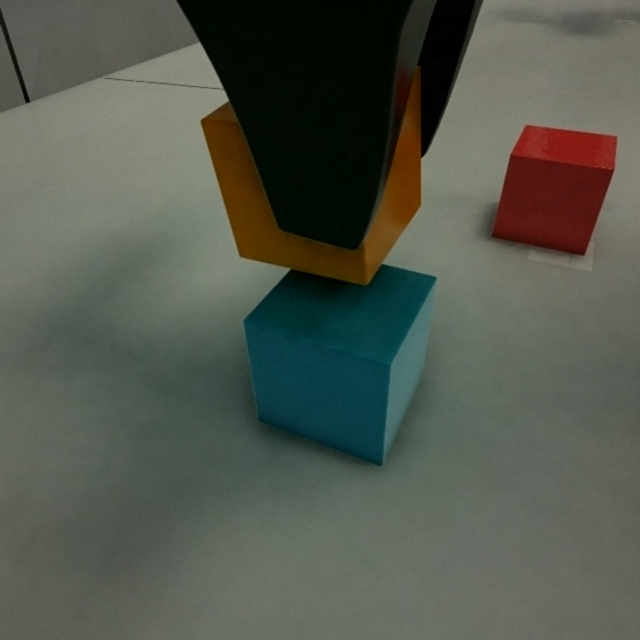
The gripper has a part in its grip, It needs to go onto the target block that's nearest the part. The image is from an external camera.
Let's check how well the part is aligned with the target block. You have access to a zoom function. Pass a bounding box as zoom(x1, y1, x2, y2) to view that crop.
zoom(140, 80, 500, 440)
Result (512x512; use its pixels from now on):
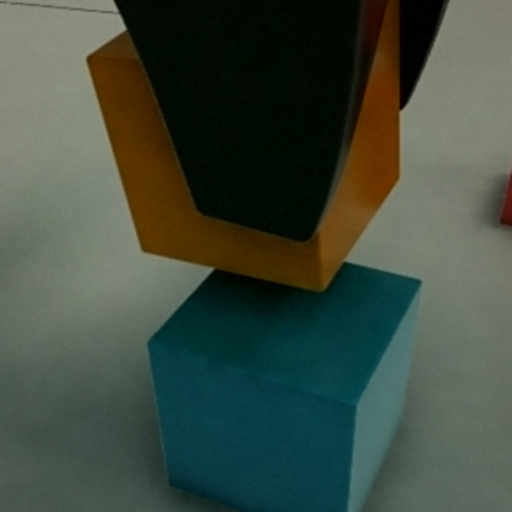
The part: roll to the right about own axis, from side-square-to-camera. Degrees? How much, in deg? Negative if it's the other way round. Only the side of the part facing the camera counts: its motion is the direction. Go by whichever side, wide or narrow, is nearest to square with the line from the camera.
-31.1
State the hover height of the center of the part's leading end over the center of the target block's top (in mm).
8.4
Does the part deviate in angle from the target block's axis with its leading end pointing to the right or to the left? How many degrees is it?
6.4 deg right
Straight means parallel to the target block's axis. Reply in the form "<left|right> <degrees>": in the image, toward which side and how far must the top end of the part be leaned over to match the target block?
right 6.4
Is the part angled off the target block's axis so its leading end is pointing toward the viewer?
No
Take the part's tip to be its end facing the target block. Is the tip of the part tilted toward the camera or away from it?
away
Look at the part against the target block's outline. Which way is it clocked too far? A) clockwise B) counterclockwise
A
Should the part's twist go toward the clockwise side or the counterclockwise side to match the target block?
counterclockwise
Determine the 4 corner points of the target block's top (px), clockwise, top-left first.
(242, 235), (424, 276), (357, 404), (143, 341)
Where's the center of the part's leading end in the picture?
(273, 215)
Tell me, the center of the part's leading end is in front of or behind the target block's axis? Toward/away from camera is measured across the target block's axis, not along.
Behind
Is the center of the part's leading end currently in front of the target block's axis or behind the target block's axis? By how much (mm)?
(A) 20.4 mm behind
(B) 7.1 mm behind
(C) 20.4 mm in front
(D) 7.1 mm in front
A
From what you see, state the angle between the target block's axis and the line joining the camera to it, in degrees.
54.1
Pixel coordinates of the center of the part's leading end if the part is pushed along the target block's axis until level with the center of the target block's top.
(273, 250)
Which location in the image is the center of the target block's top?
(291, 307)
